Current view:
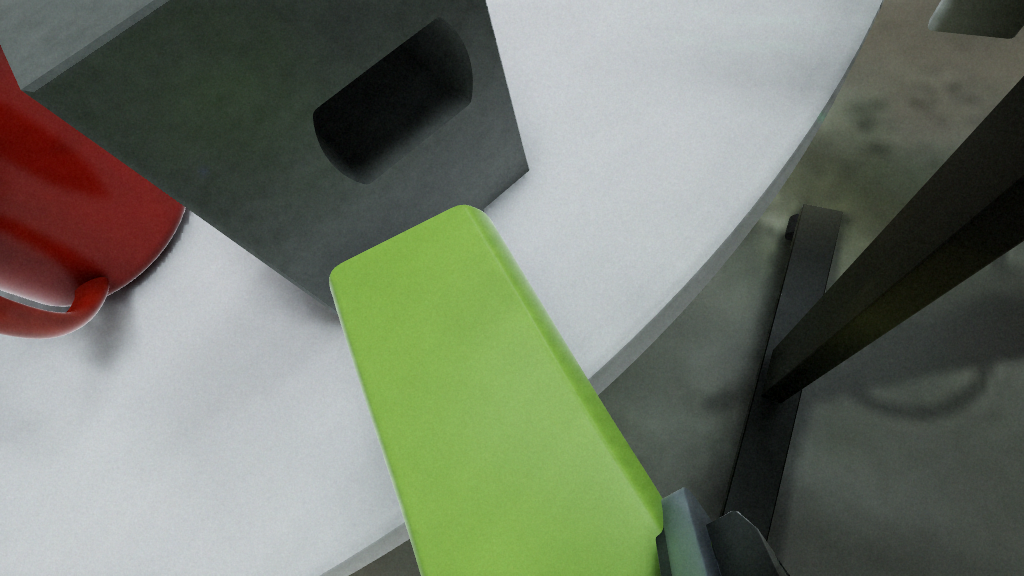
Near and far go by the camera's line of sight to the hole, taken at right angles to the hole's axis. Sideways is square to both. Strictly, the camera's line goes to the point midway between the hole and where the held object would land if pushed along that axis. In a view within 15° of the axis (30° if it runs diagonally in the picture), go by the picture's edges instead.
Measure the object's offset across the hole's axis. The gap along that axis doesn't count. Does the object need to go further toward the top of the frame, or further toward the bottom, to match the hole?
Further toward the top

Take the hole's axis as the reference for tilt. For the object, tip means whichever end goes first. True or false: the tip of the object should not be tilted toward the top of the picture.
True

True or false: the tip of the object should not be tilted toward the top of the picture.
True

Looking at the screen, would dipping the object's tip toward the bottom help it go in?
Yes
